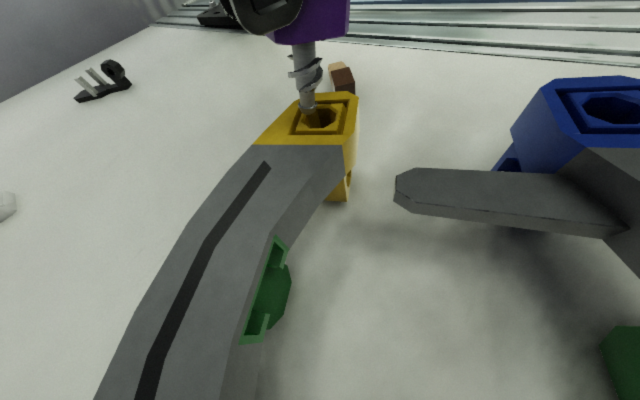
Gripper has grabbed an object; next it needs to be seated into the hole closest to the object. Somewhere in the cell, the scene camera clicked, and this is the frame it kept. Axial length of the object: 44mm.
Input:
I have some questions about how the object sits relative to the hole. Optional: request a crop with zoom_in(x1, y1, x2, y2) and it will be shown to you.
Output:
zoom_in(270, 0, 430, 160)
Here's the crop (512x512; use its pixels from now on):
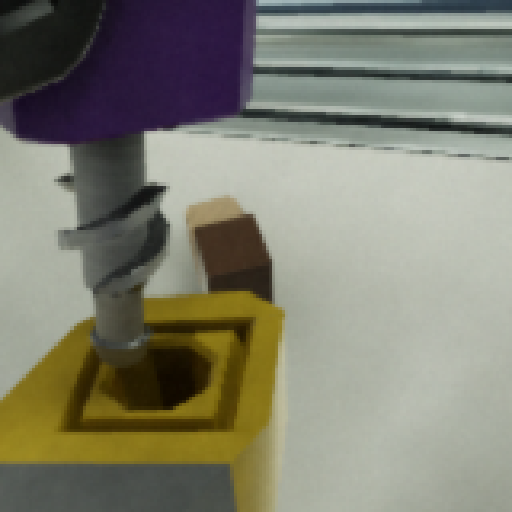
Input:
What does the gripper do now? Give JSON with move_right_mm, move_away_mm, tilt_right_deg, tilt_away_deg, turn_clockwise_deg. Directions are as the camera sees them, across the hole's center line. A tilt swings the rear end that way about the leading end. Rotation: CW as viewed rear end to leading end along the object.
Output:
{"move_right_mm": 3.8, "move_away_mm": -1.2, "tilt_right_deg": -10, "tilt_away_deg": -5, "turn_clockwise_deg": 0}
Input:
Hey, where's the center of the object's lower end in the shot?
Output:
(122, 357)
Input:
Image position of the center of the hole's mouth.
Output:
(159, 372)
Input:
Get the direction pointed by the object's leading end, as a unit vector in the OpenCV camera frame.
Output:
[0.02, 0.63, 0.78]
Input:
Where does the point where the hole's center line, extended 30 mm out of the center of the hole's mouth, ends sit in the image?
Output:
(90, 43)
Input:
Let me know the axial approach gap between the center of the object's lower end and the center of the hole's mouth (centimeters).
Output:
0.2 cm
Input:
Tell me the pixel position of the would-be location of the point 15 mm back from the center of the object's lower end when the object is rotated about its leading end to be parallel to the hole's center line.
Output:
(87, 219)
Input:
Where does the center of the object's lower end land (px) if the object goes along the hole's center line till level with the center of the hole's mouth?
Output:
(126, 374)
